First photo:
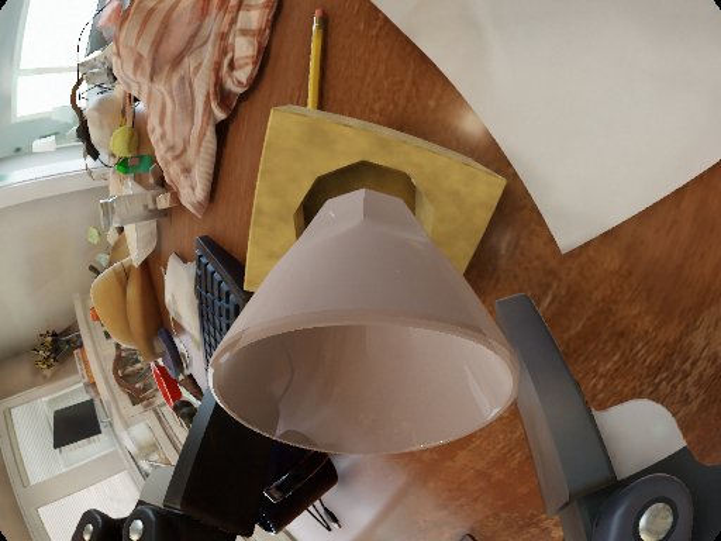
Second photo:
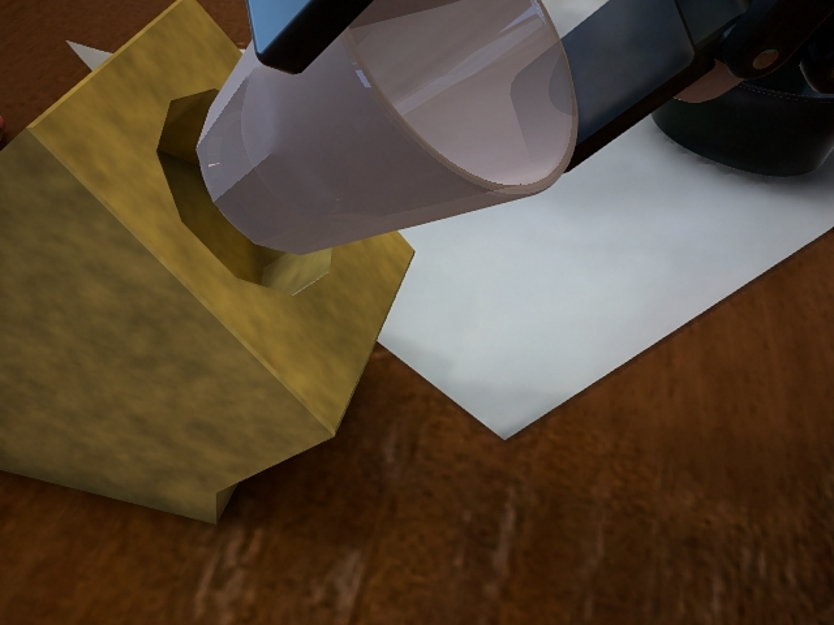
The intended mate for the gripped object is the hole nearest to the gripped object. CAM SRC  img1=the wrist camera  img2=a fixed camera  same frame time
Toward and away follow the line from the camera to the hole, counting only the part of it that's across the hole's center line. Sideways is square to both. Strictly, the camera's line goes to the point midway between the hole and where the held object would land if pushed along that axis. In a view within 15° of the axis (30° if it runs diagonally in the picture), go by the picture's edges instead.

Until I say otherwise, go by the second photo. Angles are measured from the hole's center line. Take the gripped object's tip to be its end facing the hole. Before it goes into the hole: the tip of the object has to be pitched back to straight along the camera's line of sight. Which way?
Toward the lens
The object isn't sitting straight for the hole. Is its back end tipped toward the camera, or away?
Toward
